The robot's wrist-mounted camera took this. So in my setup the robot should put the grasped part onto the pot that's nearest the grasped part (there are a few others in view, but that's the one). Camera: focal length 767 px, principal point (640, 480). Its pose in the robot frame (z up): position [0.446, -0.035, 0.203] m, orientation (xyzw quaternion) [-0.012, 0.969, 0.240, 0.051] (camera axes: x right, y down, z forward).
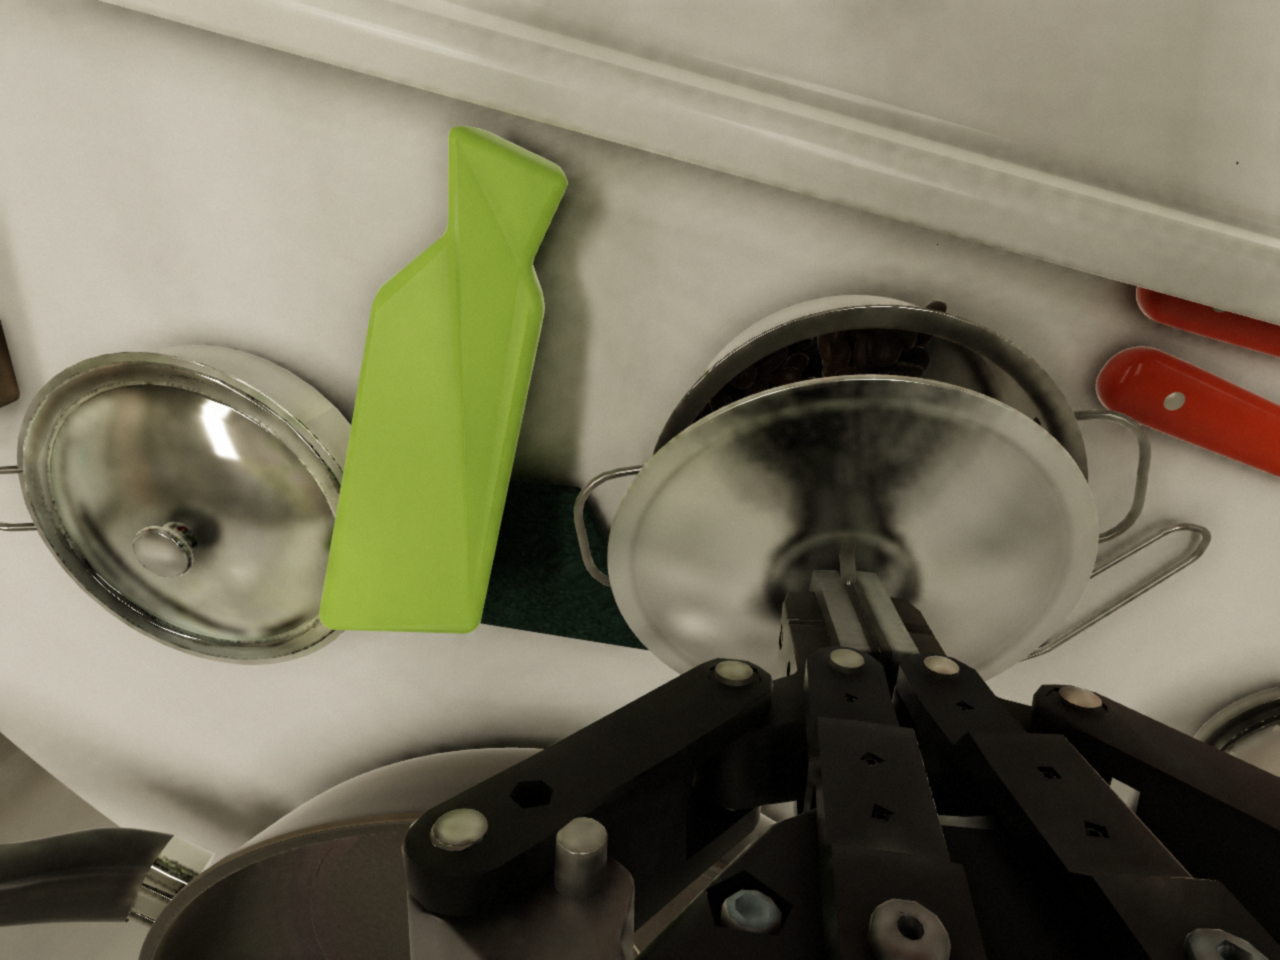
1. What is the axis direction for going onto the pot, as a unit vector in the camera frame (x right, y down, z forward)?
[0.11, -0.46, 0.88]
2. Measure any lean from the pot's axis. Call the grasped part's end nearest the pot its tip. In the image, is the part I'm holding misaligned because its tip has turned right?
Yes
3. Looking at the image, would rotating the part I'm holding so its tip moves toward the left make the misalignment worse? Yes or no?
No
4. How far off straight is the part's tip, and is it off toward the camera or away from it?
11°, toward the camera
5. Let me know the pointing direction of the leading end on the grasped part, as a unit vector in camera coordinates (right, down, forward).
[0.09, -0.63, 0.77]
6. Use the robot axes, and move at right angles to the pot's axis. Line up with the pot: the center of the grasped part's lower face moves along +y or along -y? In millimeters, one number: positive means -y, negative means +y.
+3.5
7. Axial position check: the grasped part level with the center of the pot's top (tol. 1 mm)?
No
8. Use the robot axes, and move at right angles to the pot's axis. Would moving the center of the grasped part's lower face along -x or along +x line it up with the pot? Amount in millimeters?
-x, 5.9 mm
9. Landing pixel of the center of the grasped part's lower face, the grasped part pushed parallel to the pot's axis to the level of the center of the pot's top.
(829, 528)
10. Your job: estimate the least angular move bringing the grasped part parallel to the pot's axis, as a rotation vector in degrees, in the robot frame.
[12, 1, 0]
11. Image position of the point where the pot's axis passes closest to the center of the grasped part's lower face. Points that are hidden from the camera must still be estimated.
(869, 560)
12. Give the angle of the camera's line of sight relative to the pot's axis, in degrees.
31 degrees
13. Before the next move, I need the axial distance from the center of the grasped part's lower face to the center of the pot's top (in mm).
18.3 mm
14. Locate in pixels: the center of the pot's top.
(857, 516)
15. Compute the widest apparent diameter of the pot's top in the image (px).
450 px
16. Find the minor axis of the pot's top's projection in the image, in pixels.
373 px
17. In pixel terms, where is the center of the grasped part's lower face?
(839, 572)
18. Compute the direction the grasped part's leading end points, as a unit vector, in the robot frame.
[0.01, -0.20, -0.98]
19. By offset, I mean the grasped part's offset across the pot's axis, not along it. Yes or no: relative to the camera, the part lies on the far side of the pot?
Yes
